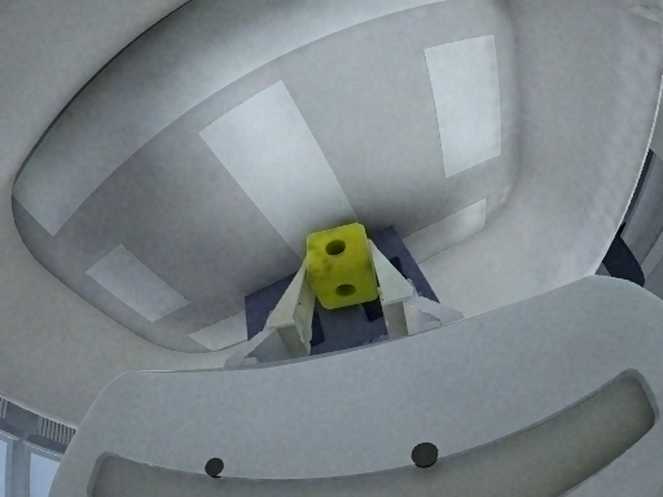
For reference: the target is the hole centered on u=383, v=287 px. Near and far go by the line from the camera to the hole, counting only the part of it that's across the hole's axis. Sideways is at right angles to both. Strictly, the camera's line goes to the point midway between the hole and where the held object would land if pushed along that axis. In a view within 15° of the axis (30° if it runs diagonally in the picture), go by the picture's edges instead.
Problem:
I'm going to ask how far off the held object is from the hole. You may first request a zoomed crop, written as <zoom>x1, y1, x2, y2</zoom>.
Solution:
<zoom>230, 190, 450, 410</zoom>
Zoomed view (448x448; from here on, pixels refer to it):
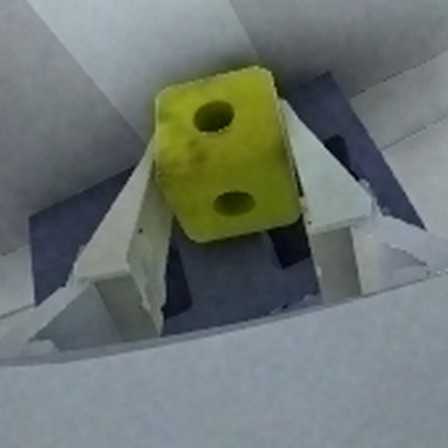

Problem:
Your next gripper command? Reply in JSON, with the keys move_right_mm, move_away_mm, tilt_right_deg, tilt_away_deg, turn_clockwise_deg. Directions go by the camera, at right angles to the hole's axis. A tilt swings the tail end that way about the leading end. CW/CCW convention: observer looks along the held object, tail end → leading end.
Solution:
{"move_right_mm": 17.2, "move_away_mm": -13.6, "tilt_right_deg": -7, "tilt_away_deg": 0, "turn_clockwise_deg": -11}

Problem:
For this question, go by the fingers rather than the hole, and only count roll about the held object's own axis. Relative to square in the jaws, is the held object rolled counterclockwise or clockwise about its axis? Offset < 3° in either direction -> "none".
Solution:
none

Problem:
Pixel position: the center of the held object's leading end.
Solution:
[241, 190]

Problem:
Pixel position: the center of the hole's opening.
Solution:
[310, 198]

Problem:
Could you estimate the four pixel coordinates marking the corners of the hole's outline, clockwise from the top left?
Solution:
[240, 180], [340, 132], [389, 218], [275, 272]

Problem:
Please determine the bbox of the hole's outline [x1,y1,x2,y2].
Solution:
[240, 132, 389, 272]

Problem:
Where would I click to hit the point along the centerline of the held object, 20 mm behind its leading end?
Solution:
[226, 150]

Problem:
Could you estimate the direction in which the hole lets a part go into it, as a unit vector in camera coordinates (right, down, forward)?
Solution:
[0.37, 0.60, 0.70]

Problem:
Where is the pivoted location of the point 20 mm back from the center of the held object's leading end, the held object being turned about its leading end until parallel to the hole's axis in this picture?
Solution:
[219, 154]

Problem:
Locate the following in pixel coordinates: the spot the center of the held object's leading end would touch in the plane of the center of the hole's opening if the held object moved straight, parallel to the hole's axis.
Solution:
[244, 194]

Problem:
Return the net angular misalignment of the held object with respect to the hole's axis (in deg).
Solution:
7.0
